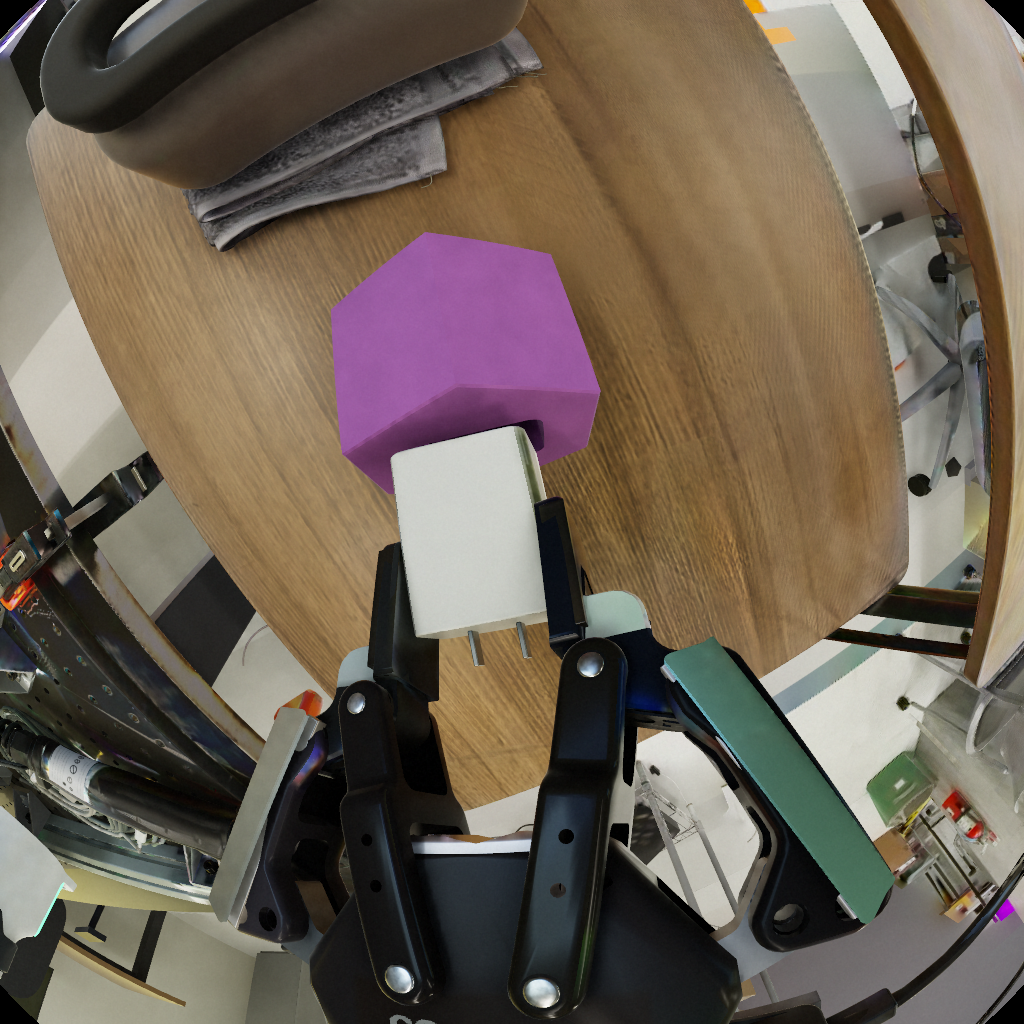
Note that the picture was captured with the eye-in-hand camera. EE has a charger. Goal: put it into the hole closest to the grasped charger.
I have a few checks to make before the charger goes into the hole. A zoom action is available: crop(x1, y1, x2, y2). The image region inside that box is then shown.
crop(200, 210, 740, 750)
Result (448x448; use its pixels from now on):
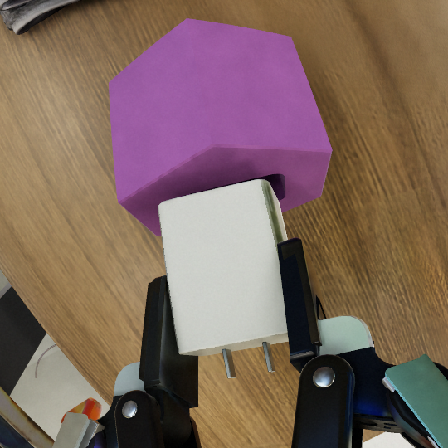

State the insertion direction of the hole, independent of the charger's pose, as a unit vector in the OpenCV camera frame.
[-0.22, -0.95, 0.23]

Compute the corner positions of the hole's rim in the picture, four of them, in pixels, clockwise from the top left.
(168, 199), (285, 170), (285, 199), (186, 222)

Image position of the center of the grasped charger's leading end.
(220, 203)

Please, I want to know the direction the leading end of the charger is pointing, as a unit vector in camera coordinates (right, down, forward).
[-0.18, -0.92, 0.33]

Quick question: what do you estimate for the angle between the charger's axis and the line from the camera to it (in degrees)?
63 degrees

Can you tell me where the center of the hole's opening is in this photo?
(231, 198)

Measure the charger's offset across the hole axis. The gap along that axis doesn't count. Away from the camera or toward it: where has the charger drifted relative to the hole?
Toward it

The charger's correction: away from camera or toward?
Away from the camera.

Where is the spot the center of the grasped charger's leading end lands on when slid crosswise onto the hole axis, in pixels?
(235, 217)

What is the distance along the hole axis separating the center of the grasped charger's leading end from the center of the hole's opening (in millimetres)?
8 mm

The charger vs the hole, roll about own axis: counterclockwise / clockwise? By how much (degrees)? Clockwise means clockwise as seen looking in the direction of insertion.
counterclockwise, 6 degrees

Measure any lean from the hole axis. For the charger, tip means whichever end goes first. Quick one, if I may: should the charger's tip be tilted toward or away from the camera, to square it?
Toward

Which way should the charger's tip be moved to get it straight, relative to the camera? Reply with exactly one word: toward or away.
toward

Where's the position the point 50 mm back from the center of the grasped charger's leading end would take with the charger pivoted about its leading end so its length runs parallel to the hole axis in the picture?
(252, 351)

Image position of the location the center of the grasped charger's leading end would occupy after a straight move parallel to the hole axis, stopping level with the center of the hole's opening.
(215, 182)

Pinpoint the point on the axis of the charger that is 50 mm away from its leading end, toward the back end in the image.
(246, 352)

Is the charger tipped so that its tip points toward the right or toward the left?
Its tip points toward the right.

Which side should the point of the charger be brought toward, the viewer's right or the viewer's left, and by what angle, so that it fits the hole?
The viewer's left, 2°

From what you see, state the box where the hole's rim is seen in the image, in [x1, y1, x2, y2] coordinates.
[168, 170, 285, 222]

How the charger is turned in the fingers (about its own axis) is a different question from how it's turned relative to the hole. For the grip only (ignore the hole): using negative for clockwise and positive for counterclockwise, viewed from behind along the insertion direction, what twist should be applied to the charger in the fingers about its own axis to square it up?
6°

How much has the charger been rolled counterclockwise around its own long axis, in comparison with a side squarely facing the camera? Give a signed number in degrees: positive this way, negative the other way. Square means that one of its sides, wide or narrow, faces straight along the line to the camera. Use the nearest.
12

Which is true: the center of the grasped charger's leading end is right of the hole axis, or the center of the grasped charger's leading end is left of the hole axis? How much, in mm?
left, 4 mm

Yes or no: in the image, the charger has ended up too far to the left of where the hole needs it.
Yes
